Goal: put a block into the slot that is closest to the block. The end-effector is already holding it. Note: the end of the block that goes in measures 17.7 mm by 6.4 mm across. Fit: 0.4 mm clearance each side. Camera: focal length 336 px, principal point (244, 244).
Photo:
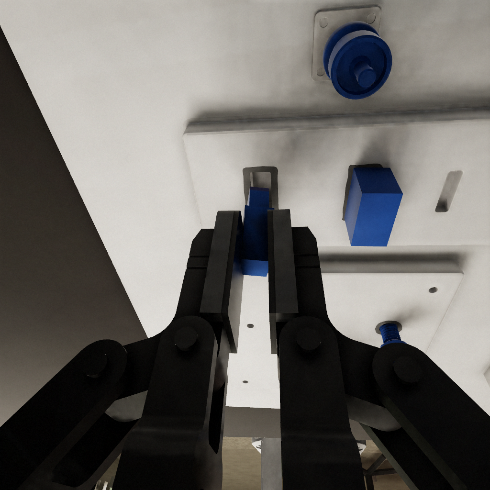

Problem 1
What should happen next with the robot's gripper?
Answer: Swing the block's back end 3° left and 14° towards the camera, pivoting on its leading end. Twist it 11° counterclockwise, as seen from its back end. Move the block 1.6 mm right. Then guide it straight in.

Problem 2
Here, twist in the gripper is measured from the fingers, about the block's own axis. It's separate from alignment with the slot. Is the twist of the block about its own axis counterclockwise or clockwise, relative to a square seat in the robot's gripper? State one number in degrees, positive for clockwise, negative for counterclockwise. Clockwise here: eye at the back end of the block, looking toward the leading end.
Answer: 11

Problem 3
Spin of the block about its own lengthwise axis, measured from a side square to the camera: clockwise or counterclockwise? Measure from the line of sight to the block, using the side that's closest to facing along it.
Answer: Clockwise

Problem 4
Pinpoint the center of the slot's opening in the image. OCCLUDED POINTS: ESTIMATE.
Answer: (261, 195)

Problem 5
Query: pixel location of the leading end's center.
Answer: (256, 205)

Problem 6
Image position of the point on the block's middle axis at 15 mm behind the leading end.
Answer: (255, 239)

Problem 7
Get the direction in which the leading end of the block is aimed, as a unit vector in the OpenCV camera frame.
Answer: [0.04, -0.82, 0.57]

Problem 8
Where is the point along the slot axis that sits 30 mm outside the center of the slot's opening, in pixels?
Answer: (257, 251)

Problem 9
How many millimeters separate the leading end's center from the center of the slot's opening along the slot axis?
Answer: 5.6 mm

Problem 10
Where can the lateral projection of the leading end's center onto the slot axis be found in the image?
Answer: (260, 204)

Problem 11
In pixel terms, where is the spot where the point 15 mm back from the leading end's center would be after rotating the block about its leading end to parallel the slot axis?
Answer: (253, 232)

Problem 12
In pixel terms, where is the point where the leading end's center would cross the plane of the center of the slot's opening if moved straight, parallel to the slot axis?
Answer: (256, 196)
